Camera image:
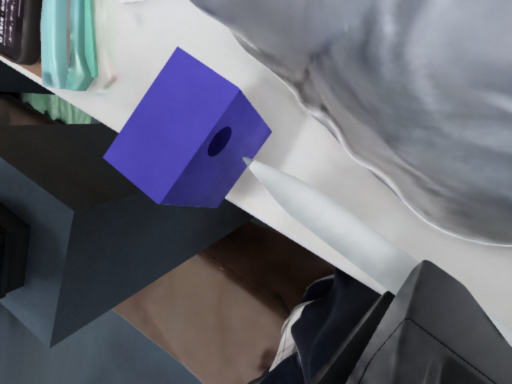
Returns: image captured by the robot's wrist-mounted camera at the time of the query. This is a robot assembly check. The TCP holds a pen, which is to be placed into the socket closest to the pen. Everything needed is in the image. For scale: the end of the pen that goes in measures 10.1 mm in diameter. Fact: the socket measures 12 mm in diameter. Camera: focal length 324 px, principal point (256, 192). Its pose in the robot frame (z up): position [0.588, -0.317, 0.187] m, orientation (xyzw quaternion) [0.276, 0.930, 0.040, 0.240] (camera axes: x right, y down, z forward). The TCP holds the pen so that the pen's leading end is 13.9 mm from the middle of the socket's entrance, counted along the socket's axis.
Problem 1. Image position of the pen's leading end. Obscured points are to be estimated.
(243, 157)
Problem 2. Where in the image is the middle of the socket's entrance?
(219, 141)
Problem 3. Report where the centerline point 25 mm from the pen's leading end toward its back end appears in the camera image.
(312, 209)
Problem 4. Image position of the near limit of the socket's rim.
(213, 137)
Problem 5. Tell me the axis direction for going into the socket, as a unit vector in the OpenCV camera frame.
[-0.77, -0.59, 0.23]
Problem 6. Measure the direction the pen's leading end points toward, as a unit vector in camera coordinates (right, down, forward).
[-0.77, -0.59, 0.23]
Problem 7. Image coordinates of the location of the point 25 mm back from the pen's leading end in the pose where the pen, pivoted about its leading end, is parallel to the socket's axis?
(313, 209)
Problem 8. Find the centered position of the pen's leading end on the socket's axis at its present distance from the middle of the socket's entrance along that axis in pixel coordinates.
(251, 165)
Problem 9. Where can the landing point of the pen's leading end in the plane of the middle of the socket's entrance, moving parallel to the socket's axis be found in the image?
(207, 131)
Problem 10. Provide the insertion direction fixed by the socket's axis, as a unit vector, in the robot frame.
[0.39, -0.92, 0.00]
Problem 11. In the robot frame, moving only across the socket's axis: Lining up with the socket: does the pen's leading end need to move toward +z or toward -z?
-z
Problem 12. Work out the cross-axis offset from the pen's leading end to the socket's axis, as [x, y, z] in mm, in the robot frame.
[4.3, 1.8, -10.9]
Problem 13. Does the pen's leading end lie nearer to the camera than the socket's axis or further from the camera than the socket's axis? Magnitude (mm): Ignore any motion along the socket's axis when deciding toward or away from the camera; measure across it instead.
11.8 mm nearer
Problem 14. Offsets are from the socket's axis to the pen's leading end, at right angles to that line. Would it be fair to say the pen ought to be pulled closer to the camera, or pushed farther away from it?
pushed
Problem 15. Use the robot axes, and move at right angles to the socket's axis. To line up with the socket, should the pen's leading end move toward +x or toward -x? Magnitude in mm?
4.3 mm +x
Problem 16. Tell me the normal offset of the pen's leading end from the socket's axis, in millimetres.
11.8
